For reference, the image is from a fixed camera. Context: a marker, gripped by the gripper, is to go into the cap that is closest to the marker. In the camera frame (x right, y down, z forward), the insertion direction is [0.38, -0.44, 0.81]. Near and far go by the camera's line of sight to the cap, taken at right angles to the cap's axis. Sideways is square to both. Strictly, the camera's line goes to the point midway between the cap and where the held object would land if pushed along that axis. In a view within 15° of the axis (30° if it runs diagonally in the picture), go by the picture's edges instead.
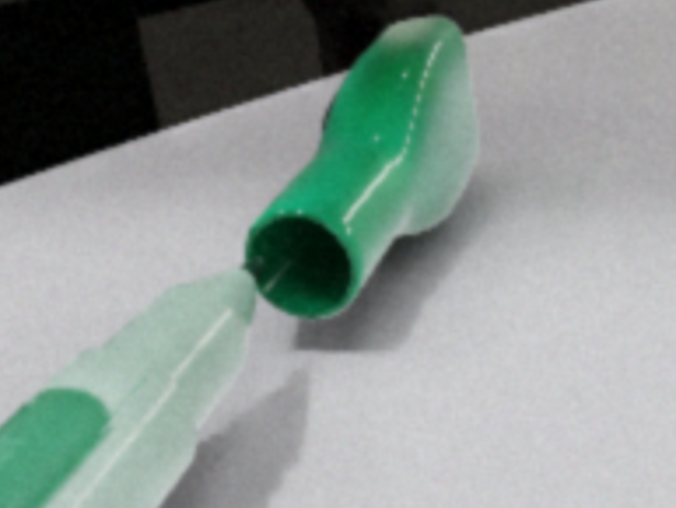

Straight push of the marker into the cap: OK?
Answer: Not yet. Shift the marker 2.8 mm to the right. Then slide it straight in.
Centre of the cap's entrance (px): (299, 265)
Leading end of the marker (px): (262, 258)
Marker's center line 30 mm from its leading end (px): (86, 460)
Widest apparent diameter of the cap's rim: 107 px
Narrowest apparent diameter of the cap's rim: 89 px
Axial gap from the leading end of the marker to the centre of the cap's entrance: 2.5 mm
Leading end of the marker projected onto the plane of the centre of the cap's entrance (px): (273, 246)
